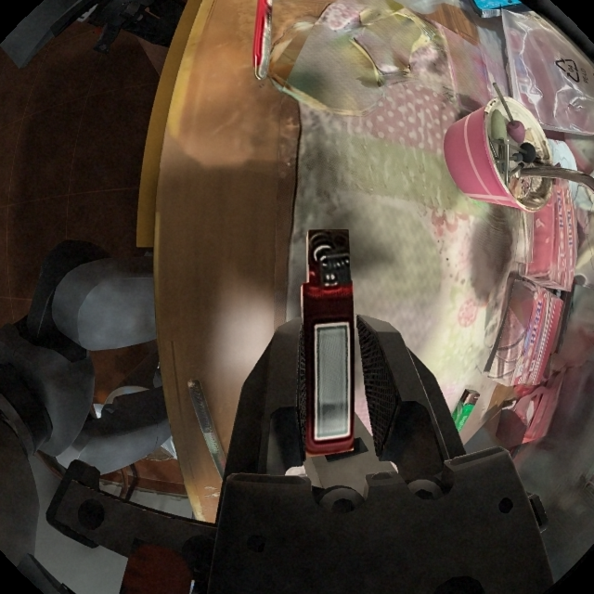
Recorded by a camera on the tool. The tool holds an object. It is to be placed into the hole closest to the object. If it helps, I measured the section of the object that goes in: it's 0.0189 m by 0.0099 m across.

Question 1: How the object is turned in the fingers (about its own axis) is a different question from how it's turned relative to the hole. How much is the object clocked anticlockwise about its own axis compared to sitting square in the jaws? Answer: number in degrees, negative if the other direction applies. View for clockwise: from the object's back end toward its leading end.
7
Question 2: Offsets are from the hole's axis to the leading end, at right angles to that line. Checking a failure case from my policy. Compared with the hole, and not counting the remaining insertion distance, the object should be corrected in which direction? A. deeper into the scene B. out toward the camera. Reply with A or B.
A
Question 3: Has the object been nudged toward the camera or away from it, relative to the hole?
Toward it
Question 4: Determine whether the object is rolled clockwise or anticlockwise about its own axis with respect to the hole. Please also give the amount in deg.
7° clockwise
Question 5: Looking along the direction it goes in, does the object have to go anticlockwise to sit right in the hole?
Yes
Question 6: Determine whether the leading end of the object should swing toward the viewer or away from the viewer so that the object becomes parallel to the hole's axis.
Away
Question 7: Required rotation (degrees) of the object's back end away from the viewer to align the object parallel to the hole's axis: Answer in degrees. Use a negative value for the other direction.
-20
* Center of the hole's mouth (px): [344, 449]
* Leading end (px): [328, 451]
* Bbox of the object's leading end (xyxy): [303, 444, 354, 458]
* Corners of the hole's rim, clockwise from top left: [321, 447], [360, 436], [369, 450], [327, 462]
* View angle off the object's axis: 64°
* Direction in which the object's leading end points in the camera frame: [0.03, 0.99, -0.12]
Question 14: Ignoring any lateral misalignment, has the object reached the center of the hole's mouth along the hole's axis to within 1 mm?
No
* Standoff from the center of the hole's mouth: 0.0109 m
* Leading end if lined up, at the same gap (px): [345, 432]
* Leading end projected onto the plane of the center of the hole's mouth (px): [328, 467]
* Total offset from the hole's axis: 0.0133 m
